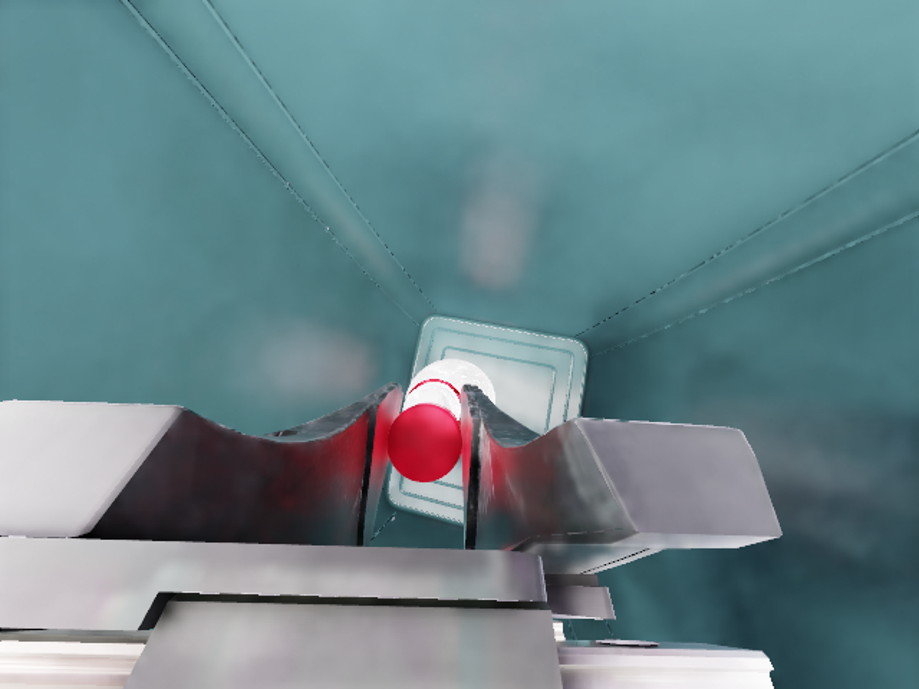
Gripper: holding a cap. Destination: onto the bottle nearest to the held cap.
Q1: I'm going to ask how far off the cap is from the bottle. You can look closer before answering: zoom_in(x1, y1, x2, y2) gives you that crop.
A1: zoom_in(370, 340, 530, 500)
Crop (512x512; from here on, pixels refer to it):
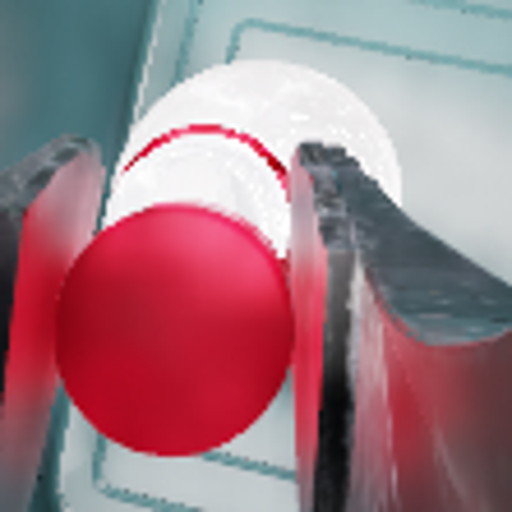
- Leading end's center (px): (183, 313)
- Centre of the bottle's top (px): (184, 230)
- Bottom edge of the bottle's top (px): (183, 318)
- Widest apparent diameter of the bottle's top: 173 px
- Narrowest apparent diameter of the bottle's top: 165 px
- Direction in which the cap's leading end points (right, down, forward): [-0.01, 0.17, 0.99]
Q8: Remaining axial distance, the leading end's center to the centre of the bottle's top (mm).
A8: Can't tell exactly when looking along the axis: about 0 to 8 mm. A look from the side would settle it.
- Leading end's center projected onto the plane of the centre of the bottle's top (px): (189, 308)
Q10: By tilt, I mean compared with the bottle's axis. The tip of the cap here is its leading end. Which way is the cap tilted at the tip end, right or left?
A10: Left
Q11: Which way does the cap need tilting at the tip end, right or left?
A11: Right
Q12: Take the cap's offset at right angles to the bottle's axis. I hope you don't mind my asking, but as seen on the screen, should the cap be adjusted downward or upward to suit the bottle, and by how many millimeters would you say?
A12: Upward, 11 mm
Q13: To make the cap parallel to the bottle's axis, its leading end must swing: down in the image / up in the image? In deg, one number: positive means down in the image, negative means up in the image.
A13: -1
